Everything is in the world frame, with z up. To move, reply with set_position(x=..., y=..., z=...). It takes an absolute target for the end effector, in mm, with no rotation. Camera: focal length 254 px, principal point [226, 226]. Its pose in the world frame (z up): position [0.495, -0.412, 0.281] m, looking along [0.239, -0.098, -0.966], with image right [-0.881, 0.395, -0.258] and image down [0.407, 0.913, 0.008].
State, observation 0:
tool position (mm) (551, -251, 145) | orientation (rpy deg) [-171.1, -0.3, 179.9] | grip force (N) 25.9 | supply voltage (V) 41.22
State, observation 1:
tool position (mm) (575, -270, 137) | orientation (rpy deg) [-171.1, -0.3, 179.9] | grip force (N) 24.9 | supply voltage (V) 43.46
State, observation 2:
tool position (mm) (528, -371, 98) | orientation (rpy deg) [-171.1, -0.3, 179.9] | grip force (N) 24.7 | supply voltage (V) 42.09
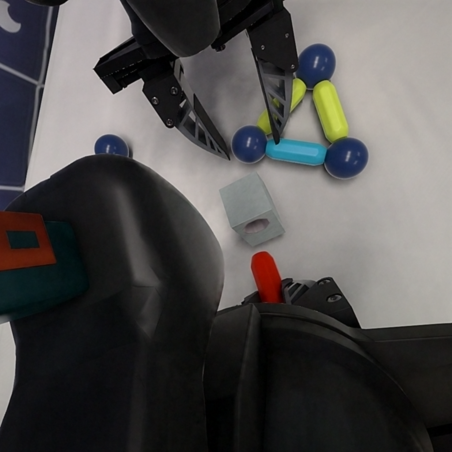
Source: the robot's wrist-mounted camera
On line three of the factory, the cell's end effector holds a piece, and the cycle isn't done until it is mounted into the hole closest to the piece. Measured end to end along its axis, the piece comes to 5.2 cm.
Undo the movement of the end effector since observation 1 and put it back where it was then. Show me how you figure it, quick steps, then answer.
Now at (528, -371, 98)
Move by (47, 101, 39)
x: 528 + 47 = 575
y: -371 + 101 = -270
z: 98 + 39 = 137
Final answer: set_position(x=575, y=-270, z=137)
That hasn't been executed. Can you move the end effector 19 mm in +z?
set_position(x=528, y=-371, z=117)
